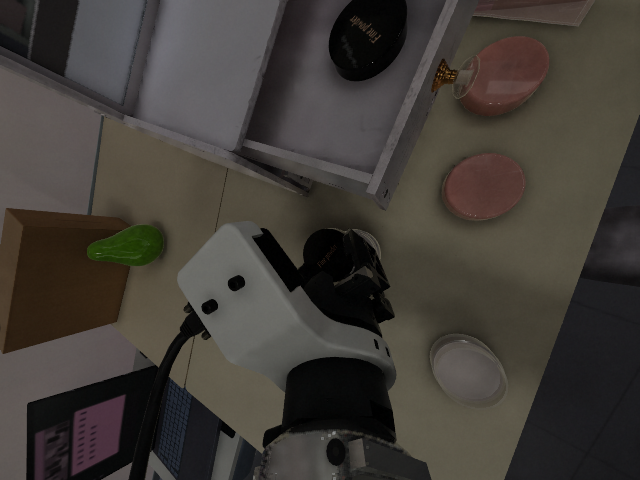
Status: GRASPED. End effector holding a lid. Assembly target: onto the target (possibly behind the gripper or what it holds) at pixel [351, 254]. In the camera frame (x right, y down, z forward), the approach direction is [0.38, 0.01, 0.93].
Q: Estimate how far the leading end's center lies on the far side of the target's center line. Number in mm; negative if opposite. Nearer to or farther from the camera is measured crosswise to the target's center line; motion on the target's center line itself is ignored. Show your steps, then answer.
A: Leading end at x=331, y=253, target at x=351, y=254
Gap along the axis ≈ 6.2 mm
Pushed straight on, it lands at x=333, y=253
Its miss has a component of 17.8 px to the far side
Scale that way ≈ 0.96 px/mm
Offset = 17.8 / 0.96 = 18.5 mm
Answer: 18.5
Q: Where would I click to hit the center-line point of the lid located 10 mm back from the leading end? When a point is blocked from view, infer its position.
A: x=328, y=255
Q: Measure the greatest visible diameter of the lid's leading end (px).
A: 52 px
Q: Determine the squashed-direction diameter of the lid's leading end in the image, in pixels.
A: 49 px
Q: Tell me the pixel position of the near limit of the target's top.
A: x=376, y=249
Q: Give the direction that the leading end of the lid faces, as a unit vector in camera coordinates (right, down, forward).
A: [0.36, -0.10, 0.93]
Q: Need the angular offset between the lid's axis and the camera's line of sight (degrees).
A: 20°
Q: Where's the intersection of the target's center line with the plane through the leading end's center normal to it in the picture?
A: x=350, y=255
